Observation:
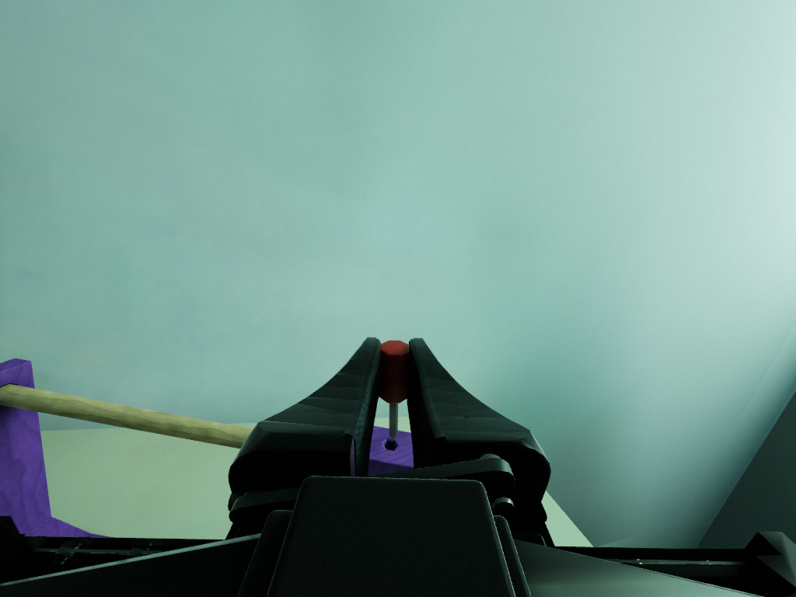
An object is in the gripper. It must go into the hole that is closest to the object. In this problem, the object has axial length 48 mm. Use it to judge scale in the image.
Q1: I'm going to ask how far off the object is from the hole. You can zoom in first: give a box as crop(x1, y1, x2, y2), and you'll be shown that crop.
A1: crop(370, 360, 470, 460)
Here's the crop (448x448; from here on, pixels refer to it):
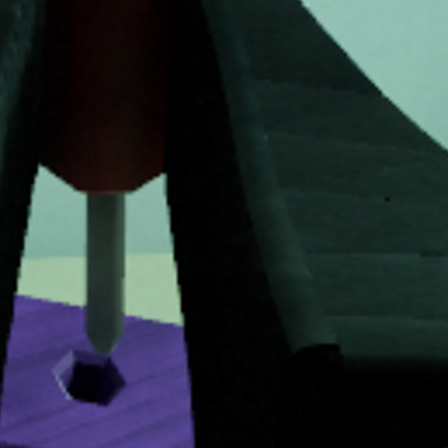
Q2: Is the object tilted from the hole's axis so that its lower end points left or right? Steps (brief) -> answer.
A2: Lower end at (104, 348)
30 mm back along its center line: (107, 104)
If it were straight, that would be at (164, 98)
The difference has a component of 53.5 px left
At about 10.22 px/mm, that's 53.5 / 10.22 = 5.2 mm
Its tail end leans asin(5.2 / 30) = 10° that way, so its lower end points right
=> Right
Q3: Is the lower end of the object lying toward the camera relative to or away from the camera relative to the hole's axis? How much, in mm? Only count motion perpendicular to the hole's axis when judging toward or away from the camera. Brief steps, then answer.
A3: Lower end at (104, 348), hole at (89, 377)
Gap along the axis ≈ 6.1 mm
Pushed straight in, it lands at (92, 395)
Its miss has a component of 16.6 px toward the camera
Scale that way ≈ 6.93 px/mm
Offset = 16.6 / 6.93 = 2.4 mm
=> 2.4 mm toward
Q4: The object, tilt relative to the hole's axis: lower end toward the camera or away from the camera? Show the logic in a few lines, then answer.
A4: If it were straight, the object would be seen about 50° from end-on
It's seen about 45° from end-on
Its tail end leans 50 - 45 = 5° toward the camera, so its lower end points away from the camera
=> Away
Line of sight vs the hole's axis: 49 degrees
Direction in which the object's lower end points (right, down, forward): [-0.02, 0.95, 0.32]
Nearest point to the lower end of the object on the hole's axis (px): (100, 330)
